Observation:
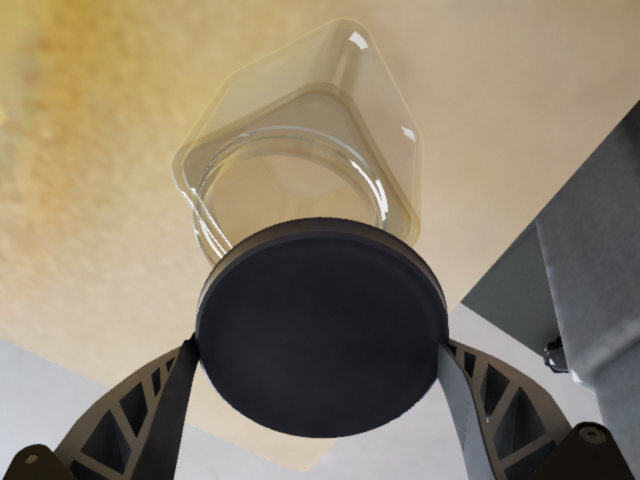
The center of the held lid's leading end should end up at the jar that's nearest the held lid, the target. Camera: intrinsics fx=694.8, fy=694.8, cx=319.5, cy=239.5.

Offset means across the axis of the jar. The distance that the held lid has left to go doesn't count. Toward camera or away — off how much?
1.7 mm away from the camera.

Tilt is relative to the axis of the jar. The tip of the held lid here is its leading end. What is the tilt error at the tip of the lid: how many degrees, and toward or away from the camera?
8° away from the camera

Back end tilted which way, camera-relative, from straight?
Toward the camera.

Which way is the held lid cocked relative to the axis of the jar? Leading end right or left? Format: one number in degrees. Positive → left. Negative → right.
6

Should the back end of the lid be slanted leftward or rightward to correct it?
It should be slanted leftward.

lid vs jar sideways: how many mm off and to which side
18.4 mm, right

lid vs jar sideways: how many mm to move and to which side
18.4 mm, left
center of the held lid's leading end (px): [321, 327]
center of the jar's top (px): [285, 235]
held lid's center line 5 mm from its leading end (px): [321, 337]
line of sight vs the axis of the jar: 35°
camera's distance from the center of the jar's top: 23.4 cm
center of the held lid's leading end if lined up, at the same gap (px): [262, 307]
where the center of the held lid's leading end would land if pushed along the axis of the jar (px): [336, 252]
